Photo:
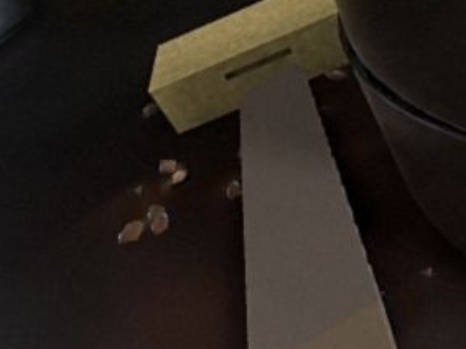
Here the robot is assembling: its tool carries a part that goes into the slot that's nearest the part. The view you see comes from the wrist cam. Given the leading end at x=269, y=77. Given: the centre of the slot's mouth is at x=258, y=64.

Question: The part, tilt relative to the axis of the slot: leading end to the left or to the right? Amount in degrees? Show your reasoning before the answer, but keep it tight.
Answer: Leading end at x=269, y=77
50 mm back along its center line: x=282, y=150
If it were straight, that would be at x=281, y=166
The difference has a component of 2.9 px to the right
At about 3.26 px/mm, that's 2.9 / 3.26 = 0.9 mm
Its back end leans asin(0.9 / 50) = 1° that way, so its leading end points to the left
Answer: left, 1°
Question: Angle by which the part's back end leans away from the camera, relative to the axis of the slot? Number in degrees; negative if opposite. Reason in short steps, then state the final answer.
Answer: If it were straight, the part would be seen about 34° from end-on
It's seen about 27° from end-on
Its back end leans 34 - 27 = 7° nearer to the camera, so its leading end points further from the camera
Answer: -7
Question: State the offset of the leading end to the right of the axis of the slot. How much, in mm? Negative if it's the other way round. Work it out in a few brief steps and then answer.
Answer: Leading end at x=269, y=77, slot at x=258, y=64
Gap along the axis ≈ 17.2 mm
Pushed straight in, it lands at x=266, y=55
Its miss has a component of 9.6 px to the right
Scale that way ≈ 2.38 px/mm
Offset = 9.6 / 2.38 = 4.0 mm
Answer: 4.0
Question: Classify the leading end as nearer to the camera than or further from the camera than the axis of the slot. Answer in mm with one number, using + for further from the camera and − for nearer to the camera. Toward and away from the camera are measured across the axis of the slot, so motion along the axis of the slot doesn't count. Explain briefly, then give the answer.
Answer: Leading end at x=269, y=77, slot at x=258, y=64
Gap along the axis ≈ 17.2 mm
Pushed straight in, it lands at x=266, y=55
Its miss has a component of 7.8 px nearer to the camera
Scale that way ≈ 2.02 px/mm
Offset = 7.8 / 2.02 = 3.9 mm
Answer: -3.9
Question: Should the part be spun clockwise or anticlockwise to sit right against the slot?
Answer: clockwise
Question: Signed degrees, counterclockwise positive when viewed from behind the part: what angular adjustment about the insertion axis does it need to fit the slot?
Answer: -8
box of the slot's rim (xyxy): [223, 47, 292, 80]
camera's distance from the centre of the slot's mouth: 22.8 cm
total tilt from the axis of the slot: 7°
